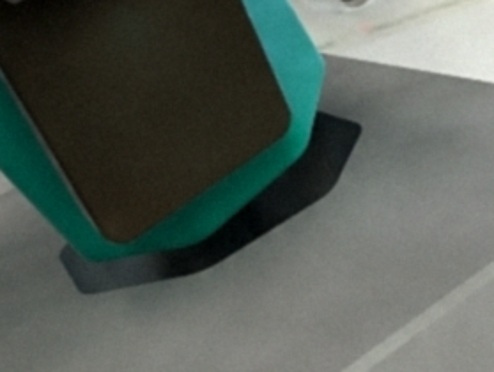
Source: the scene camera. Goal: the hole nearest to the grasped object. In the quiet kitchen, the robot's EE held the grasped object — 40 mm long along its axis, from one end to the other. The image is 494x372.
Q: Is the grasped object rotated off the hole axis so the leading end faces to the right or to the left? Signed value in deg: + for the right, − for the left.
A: 9
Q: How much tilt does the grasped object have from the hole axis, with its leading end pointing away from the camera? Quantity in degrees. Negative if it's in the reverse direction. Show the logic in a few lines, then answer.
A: If it were straight, the grasped object would be seen about 73° from end-on
It's seen about 59° from end-on
Its back end leans 73 - 59 = 14° nearer to the camera, so its leading end points further from the camera
So: 14
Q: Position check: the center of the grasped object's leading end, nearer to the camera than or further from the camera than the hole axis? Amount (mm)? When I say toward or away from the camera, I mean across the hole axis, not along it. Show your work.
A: Leading end at [188, 138], hole at [209, 190]
Gap along the axis ≈ 7.4 mm
Pushed straight in, it lands at [212, 187]
Its miss has a component of 0.9 px further from the camera
Scale that way ≈ 2.69 px/mm
Offset = 0.9 / 2.69 = 0.3 mm
So: 0.3 mm further
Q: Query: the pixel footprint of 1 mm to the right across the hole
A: 7.9
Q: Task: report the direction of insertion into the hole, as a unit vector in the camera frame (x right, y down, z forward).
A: [0.39, 0.88, 0.28]
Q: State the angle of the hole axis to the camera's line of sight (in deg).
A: 70
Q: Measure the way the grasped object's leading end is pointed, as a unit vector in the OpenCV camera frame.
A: [0.44, 0.72, 0.54]
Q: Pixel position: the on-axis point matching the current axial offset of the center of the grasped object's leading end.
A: [184, 140]
